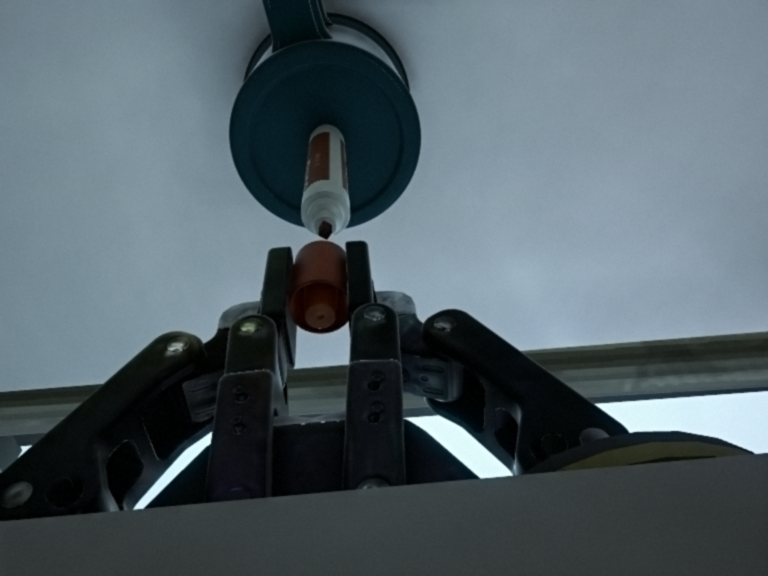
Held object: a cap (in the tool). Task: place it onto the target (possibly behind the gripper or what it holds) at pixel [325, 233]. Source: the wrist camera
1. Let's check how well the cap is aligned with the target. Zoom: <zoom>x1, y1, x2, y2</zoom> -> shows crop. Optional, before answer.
<zoom>280, 220, 390, 330</zoom>
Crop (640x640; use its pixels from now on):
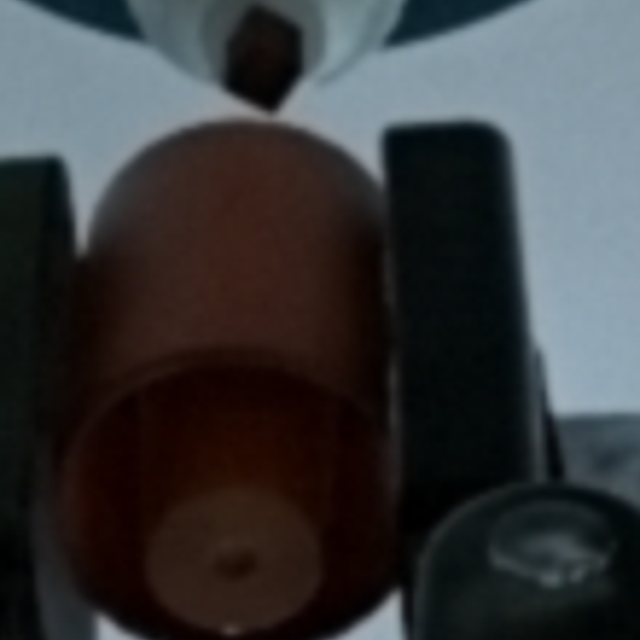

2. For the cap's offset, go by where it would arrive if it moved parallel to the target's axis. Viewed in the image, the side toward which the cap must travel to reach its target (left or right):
Right

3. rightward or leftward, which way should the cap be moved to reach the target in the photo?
rightward

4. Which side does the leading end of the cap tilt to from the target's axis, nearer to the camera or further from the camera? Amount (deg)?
3° nearer

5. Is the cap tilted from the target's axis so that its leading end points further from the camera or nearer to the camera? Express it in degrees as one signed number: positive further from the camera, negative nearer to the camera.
-3

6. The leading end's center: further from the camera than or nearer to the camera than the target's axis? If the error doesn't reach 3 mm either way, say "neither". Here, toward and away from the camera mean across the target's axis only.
Further

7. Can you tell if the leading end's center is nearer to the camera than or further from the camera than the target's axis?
Further
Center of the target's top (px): [263, 81]
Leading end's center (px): [245, 256]
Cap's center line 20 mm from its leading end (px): [237, 448]
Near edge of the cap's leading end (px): [249, 114]
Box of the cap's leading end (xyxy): [84, 114, 406, 391]

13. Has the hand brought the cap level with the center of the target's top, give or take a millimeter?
No
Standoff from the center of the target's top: 7.1 mm
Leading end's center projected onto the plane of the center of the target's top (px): [247, 201]
